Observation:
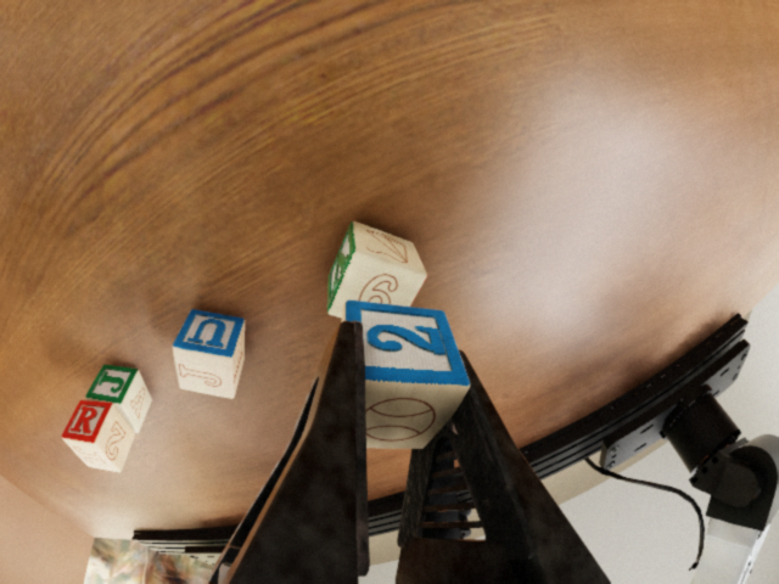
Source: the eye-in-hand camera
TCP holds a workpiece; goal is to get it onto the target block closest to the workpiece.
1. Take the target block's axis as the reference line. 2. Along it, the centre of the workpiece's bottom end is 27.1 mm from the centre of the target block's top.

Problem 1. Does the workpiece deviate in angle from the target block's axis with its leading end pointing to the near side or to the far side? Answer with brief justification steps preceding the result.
If it were straight, the workpiece would be seen about 41° from end-on
It's seen about 43° from end-on
Its back end leans 43 - 41 = 2° to the far side, so its leading end points to the near side
Final answer: near side

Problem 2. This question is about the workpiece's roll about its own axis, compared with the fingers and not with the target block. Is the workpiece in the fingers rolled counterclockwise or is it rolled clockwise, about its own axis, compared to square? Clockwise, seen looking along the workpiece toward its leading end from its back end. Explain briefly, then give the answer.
Across its leading end, its midline runs from (338, 336) to (431, 345)
Square in the fingers, that would run from (340, 329) to (428, 352)
So it's rolled about 12° counterclockwise
Final answer: counterclockwise

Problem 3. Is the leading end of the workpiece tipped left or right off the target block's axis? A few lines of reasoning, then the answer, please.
Leading end at (386, 341)
30 mm back along its center line: (397, 420)
If it were straight, that would be at (401, 418)
The difference has a component of 4.4 px left
At about 3.99 px/mm, that's 4.4 / 3.99 = 1.1 mm
Its back end leans asin(1.1 / 30) = 2° that way, so its leading end points right
Final answer: right

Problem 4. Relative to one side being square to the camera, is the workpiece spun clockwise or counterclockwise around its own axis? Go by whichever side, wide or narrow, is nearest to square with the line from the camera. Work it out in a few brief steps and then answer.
Across its leading end, its midline runs from (338, 336) to (431, 345)
Square to the camera, that would run from (338, 347) to (433, 334)
So it's rolled about 18° clockwise
Final answer: clockwise

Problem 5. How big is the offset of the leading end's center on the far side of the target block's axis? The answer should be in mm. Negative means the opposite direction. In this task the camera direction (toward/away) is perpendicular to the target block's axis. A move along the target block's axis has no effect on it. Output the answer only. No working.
-0.3

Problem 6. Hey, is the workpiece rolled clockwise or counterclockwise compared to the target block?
counterclockwise

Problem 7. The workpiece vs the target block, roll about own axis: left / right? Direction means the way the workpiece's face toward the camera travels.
left
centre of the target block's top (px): (376, 295)
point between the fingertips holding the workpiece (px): (397, 346)
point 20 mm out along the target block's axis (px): (382, 328)
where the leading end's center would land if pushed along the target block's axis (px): (377, 294)
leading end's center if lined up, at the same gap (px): (385, 342)
